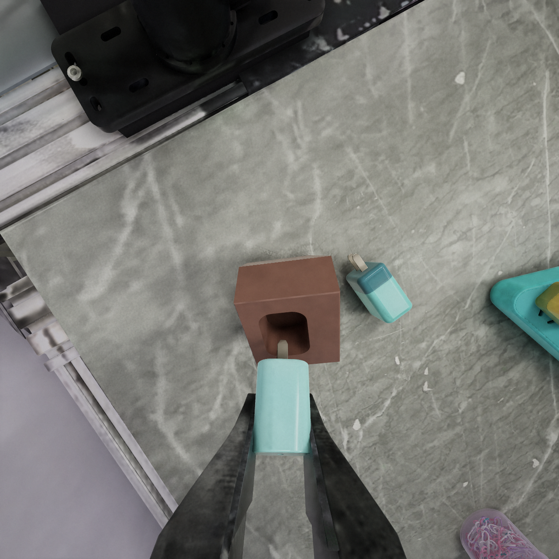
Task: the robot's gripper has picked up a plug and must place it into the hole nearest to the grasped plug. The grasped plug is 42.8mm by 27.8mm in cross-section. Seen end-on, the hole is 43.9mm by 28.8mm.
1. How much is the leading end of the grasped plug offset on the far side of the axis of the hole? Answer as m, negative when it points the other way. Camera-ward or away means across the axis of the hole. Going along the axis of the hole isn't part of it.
0.0025

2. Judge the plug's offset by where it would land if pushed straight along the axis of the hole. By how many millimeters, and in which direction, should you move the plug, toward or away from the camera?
2.5 mm toward the camera

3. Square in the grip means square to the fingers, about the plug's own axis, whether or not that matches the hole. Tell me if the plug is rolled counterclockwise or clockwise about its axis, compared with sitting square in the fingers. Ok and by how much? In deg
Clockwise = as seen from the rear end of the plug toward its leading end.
Clockwise, 2°

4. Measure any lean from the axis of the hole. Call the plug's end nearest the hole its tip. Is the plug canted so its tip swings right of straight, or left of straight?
Right

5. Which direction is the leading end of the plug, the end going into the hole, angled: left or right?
right

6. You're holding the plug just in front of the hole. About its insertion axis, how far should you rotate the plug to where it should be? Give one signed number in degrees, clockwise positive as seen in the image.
-11°

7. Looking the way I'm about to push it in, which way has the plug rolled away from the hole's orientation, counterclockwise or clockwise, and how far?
Clockwise, 11°.

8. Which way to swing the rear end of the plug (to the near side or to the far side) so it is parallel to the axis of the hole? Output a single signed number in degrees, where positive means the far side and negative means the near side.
-14

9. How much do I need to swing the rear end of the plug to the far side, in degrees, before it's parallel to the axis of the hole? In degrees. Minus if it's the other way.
-14

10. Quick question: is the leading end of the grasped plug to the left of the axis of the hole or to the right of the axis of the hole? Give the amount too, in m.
Left, 0.0022 m

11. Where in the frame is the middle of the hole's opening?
[285, 335]

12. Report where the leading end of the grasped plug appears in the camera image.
[282, 343]

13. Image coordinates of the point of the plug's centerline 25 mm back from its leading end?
[281, 385]

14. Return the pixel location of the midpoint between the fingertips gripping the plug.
[280, 411]

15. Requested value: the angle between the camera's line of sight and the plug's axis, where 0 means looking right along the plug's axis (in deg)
69°

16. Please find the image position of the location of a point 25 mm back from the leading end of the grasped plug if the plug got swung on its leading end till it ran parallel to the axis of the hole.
[283, 381]

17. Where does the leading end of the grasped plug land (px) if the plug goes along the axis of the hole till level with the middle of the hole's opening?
[282, 338]
